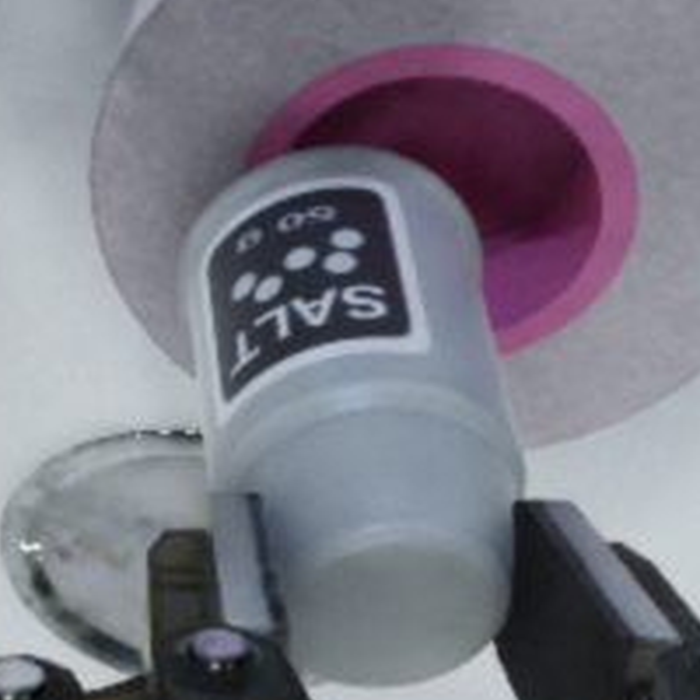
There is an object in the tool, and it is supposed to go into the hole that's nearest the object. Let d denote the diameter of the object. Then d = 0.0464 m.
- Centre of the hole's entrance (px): (430, 220)
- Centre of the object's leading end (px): (327, 274)
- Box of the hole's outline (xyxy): [268, 76, 602, 342]
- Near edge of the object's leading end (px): (332, 141)
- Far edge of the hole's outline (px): (415, 342)
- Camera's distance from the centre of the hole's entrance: 21.6 cm
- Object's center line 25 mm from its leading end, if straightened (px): (313, 385)
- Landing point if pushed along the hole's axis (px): (329, 253)
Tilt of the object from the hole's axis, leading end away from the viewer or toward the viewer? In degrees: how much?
Away, 5°
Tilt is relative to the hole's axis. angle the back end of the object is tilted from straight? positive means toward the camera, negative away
+5°
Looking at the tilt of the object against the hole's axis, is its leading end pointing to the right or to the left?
Left
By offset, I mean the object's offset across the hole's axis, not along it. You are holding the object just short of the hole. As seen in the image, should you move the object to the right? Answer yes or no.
Yes
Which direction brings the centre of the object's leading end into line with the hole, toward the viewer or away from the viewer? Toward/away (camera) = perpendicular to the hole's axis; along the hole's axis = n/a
Toward
